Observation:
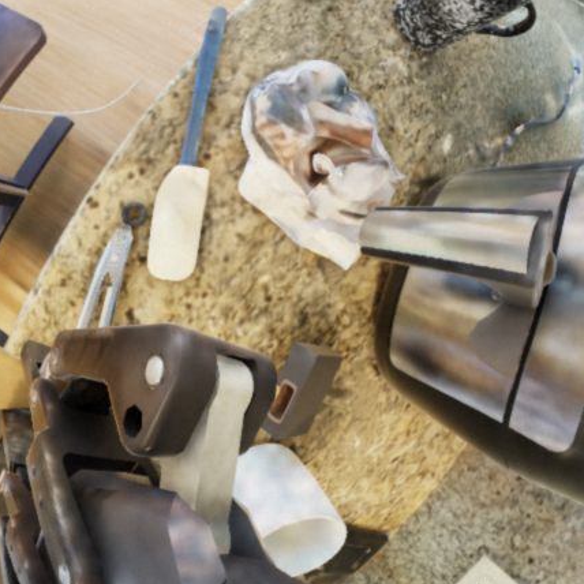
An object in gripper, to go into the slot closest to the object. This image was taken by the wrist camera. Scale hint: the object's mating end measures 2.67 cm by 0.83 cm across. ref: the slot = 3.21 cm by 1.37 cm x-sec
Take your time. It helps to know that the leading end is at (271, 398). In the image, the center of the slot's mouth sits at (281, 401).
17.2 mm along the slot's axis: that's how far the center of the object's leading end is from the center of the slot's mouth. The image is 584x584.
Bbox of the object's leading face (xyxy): [263, 385, 280, 411]
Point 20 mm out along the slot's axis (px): (267, 402)
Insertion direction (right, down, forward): [0.69, 0.26, 0.68]
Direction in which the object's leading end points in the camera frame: [0.61, 0.30, 0.73]
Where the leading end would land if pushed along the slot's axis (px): (284, 397)
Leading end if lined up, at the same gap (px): (269, 402)
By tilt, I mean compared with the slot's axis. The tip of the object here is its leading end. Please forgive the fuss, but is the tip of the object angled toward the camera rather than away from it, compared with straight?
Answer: No
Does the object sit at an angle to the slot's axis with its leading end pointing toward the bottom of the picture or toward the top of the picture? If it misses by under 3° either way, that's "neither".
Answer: neither
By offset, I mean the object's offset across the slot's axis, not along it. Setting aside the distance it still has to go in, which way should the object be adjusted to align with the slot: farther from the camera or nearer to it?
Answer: Farther
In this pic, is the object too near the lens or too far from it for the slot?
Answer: Too near
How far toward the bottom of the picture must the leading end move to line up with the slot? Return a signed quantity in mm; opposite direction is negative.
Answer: 3.3
